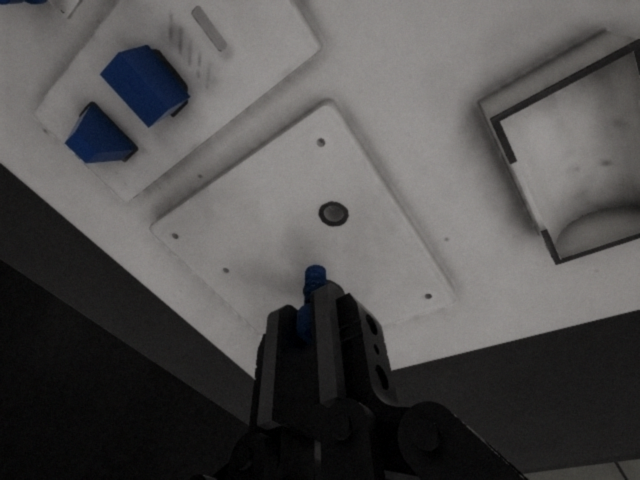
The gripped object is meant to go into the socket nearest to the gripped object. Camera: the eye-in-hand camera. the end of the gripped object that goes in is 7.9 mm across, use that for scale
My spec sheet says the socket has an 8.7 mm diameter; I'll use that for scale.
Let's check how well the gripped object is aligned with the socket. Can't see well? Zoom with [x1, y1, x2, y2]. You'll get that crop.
[220, 180, 370, 330]
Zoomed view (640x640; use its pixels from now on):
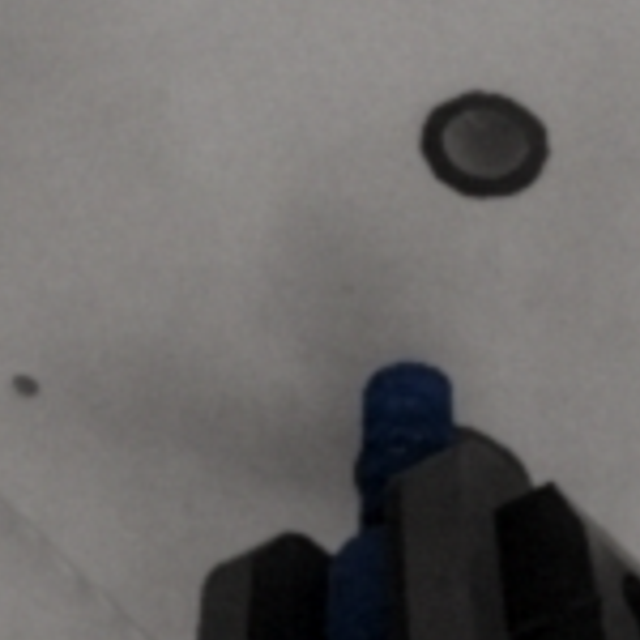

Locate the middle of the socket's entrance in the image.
(484, 147)

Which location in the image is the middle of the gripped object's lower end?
(407, 390)

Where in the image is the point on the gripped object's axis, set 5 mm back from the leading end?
(408, 431)

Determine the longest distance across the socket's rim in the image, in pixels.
87 px

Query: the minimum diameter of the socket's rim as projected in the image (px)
73 px

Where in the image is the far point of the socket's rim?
(474, 182)

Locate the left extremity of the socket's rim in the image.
(441, 135)

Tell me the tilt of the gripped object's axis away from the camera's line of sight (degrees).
44.9°

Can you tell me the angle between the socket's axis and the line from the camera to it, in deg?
33.0°

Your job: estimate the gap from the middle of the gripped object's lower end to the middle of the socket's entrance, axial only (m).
0.0293 m

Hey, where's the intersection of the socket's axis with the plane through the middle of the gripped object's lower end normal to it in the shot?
(436, 328)

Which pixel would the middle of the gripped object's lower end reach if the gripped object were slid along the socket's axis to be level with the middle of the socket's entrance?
(458, 205)

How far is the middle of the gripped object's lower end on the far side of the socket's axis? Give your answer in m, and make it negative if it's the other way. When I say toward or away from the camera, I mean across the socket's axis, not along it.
0.0078
